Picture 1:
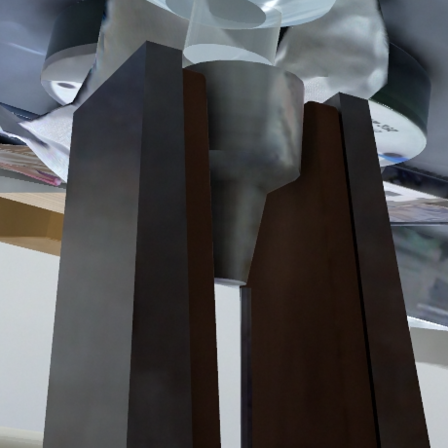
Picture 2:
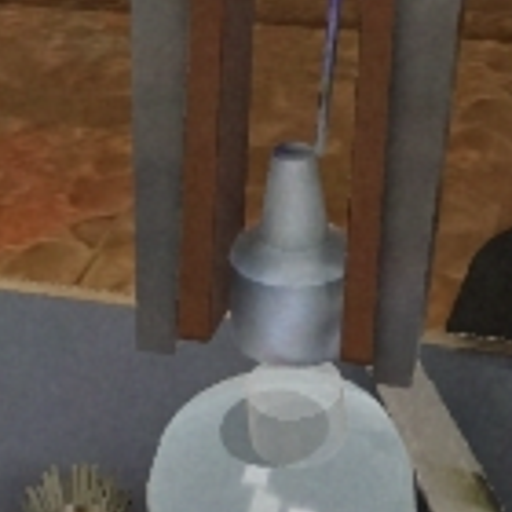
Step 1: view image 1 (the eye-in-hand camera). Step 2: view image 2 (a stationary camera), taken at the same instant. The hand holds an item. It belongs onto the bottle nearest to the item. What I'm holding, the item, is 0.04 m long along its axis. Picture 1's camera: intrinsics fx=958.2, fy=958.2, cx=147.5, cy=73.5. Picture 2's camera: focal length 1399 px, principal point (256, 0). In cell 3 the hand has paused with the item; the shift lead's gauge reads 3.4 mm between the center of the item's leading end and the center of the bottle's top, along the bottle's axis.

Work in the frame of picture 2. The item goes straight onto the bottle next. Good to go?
No. Swing the item's tail end 4° left and 5° closer to the camera, pivoting on its leading end. Shift the item 4 mm closer to the camera. Then guide it straight on.
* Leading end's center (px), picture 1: (239, 83)
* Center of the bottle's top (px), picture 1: (228, 61)
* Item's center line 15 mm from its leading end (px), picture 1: (228, 231)
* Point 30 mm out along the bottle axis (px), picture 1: (176, 350)
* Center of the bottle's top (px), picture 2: (294, 384)
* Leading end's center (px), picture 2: (294, 329)
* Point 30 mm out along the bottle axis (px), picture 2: (272, 122)
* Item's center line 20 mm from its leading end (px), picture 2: (293, 149)
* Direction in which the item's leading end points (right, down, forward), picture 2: [0.01, 0.94, 0.35]
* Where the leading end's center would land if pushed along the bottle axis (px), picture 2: (296, 356)
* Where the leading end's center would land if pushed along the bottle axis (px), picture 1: (245, 52)
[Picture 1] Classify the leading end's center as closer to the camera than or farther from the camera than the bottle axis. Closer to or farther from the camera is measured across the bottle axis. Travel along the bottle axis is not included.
Closer
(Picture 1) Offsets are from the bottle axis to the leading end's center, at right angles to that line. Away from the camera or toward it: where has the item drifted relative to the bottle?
Toward it
